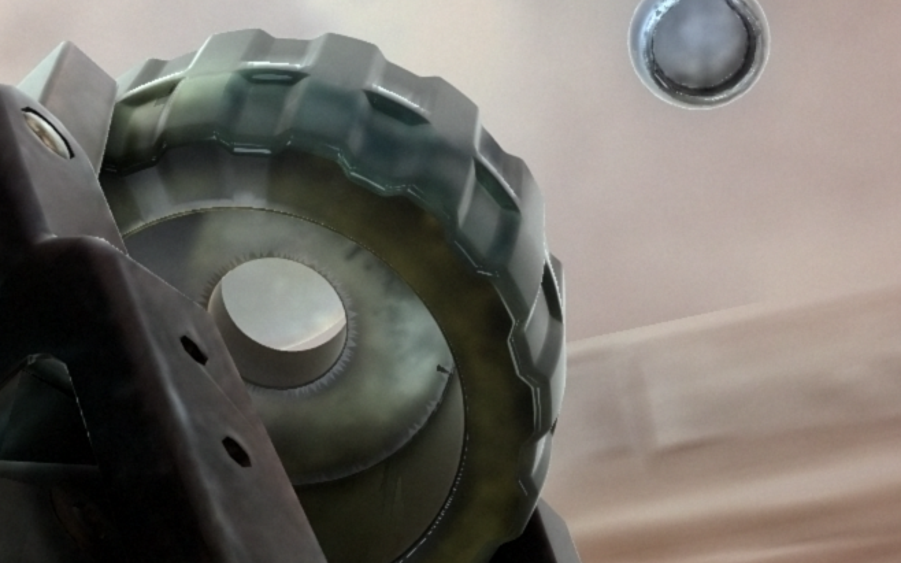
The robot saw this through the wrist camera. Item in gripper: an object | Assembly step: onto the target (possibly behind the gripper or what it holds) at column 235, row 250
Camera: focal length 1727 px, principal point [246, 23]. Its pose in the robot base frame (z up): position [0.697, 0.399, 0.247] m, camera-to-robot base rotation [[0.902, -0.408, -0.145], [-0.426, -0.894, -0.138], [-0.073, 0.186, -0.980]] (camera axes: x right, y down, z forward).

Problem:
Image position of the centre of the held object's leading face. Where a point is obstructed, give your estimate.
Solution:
[288, 286]

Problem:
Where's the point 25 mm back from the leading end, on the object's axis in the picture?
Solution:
[253, 390]

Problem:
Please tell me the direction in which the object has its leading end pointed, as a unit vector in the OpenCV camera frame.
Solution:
[0.16, -0.26, 0.95]

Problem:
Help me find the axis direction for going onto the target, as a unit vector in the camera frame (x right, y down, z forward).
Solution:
[0.07, -0.19, 0.98]

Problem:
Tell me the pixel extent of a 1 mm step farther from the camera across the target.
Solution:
8.3

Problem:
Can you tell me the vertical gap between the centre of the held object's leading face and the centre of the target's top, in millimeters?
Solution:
5.8 mm

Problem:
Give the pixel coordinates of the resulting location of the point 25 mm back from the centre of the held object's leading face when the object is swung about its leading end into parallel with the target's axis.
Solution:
[276, 371]

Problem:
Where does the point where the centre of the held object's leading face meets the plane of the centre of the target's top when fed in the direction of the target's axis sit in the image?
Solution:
[291, 269]

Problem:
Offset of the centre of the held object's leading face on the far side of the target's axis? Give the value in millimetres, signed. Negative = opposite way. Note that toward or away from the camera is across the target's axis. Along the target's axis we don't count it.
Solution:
0.8

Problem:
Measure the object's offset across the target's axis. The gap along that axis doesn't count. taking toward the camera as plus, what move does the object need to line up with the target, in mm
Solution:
+0.8 mm

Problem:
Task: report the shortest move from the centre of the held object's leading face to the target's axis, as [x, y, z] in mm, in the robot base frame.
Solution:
[-5.0, 4.6, 0.0]

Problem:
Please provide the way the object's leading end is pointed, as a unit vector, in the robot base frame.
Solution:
[0.11, 0.04, -0.99]

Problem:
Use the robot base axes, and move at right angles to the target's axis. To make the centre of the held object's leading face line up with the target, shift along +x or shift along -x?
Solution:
-x

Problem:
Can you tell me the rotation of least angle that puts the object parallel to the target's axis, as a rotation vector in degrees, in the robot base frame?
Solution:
[-2, 7, 0]

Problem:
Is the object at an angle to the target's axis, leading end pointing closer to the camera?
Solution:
yes

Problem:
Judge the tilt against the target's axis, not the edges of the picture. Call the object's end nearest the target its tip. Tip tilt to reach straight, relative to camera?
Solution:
6° away from the camera.

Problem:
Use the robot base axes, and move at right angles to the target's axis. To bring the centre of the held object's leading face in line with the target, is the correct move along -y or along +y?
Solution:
+y

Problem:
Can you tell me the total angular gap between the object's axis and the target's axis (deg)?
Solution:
7°
